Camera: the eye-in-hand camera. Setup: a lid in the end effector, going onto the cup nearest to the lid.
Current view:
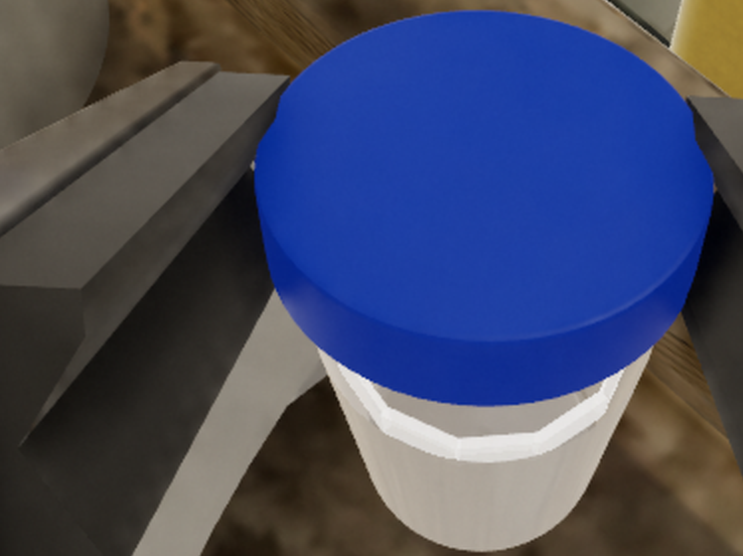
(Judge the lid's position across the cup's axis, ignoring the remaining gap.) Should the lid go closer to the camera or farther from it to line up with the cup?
Farther

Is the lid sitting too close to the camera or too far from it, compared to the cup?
Too close

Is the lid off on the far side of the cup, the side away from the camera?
No

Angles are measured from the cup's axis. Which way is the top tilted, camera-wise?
Away from the camera.
